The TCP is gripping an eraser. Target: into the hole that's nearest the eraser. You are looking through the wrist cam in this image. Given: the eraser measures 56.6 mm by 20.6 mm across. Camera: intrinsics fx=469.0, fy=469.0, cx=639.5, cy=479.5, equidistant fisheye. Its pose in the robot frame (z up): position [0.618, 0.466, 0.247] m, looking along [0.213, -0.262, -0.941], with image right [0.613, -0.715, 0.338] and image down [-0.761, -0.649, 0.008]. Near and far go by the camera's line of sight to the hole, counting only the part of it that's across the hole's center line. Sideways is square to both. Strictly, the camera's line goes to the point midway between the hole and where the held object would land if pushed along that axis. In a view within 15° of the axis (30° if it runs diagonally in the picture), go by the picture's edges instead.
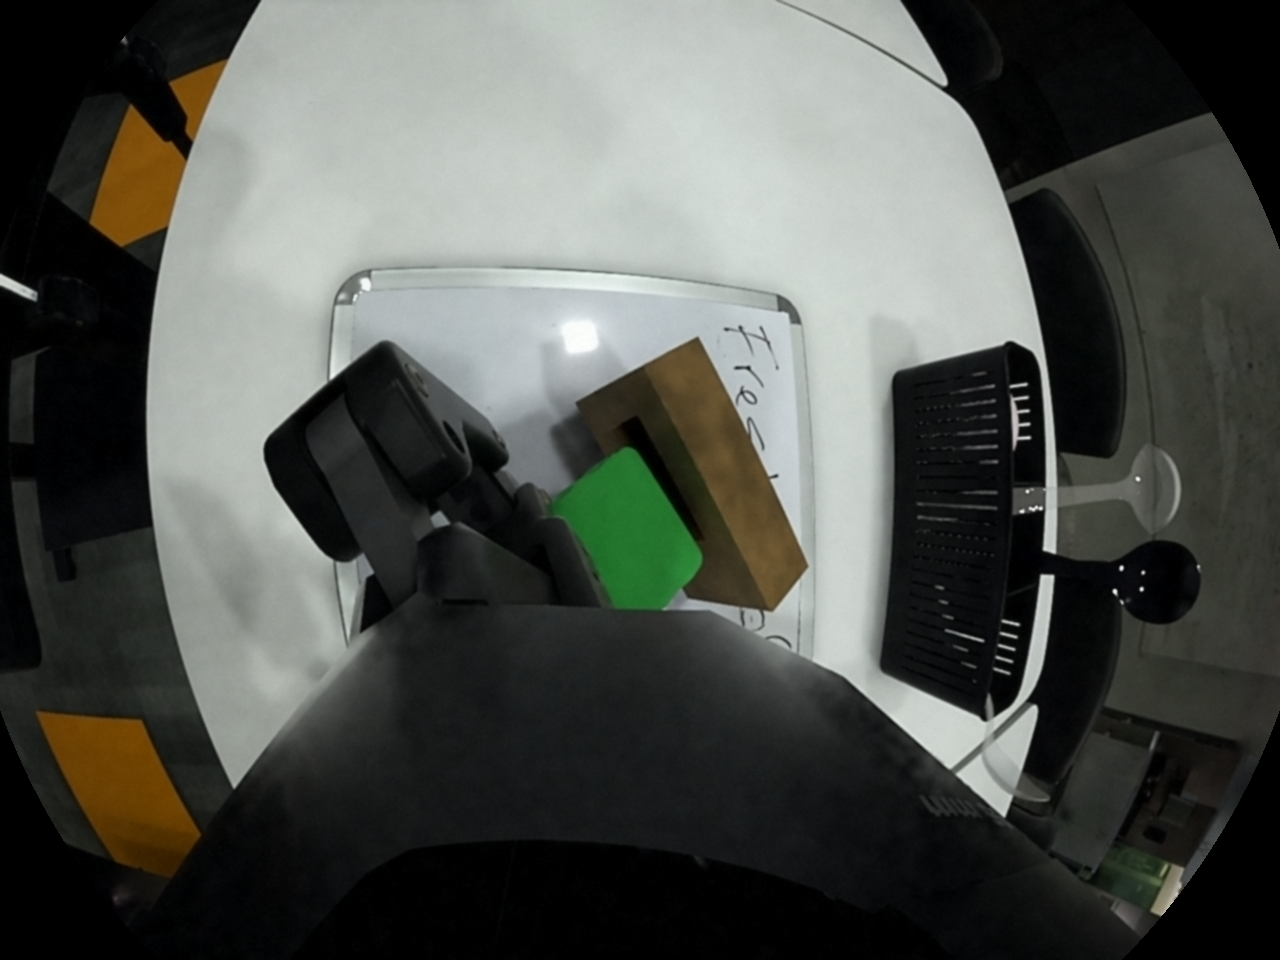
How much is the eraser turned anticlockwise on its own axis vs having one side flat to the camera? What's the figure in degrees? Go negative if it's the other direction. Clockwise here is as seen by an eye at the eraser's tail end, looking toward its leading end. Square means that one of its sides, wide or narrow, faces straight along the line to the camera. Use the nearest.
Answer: -16.3
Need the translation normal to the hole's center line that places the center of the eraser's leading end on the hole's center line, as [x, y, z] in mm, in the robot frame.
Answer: [1.4, 6.6, -2.5]
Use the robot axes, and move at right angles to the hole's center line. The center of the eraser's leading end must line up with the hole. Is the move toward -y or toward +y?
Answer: +y
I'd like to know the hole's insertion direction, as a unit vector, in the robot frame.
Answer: [0.92, -0.29, -0.25]
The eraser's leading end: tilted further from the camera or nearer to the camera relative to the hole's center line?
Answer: Further
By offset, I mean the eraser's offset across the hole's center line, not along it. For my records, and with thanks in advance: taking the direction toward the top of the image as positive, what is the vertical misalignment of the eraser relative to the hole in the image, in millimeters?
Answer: -7 mm
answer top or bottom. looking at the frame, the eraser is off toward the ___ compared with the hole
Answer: bottom
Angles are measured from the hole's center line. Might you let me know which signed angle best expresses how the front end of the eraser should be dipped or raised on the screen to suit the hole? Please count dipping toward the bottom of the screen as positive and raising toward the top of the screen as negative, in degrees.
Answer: +2.3°
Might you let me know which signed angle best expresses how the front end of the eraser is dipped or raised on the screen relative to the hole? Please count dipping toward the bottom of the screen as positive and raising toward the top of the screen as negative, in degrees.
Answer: -2.3°
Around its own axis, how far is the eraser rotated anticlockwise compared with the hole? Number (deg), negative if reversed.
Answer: 4.3
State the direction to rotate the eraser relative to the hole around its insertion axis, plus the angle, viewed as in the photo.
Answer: clockwise, 4.3°
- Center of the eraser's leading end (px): [655, 506]
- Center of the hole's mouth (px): [657, 482]
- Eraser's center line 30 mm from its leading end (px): [604, 552]
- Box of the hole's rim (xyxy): [609, 415, 706, 540]
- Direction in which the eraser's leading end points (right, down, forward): [0.63, -0.52, 0.57]
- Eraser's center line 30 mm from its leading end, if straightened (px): [601, 551]
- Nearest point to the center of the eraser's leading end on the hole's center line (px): [643, 493]
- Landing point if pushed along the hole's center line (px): [669, 495]
